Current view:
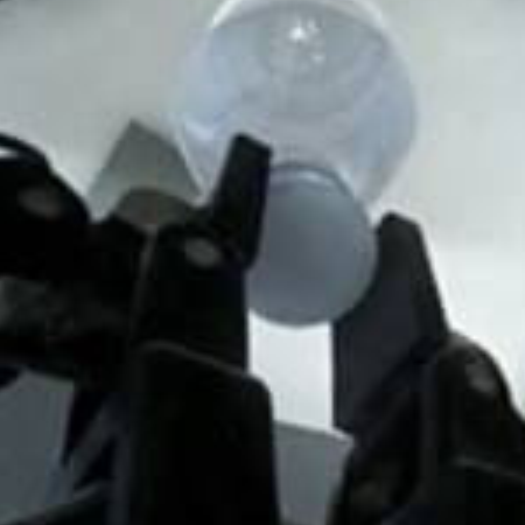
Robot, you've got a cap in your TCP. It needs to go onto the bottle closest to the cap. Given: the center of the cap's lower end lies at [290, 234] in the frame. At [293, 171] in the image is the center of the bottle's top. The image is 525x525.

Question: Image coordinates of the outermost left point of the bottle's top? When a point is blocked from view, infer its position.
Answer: [240, 168]
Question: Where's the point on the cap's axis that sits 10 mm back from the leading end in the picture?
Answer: [297, 247]
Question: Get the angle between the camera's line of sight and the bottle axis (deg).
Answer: 25
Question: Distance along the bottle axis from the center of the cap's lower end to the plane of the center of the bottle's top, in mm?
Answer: 31.6 mm
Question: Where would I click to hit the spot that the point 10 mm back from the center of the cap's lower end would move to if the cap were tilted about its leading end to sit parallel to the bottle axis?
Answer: [288, 262]
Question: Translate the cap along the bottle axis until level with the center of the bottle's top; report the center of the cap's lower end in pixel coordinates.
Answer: [294, 164]
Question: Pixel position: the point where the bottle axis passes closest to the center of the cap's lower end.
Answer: [288, 241]
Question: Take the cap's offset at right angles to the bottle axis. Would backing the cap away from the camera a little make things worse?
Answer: No
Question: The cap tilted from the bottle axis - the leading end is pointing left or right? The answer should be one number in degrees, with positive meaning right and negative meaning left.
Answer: -8
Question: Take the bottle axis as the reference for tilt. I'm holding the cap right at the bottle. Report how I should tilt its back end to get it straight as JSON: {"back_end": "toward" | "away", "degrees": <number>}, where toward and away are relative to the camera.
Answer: {"back_end": "away", "degrees": 17}
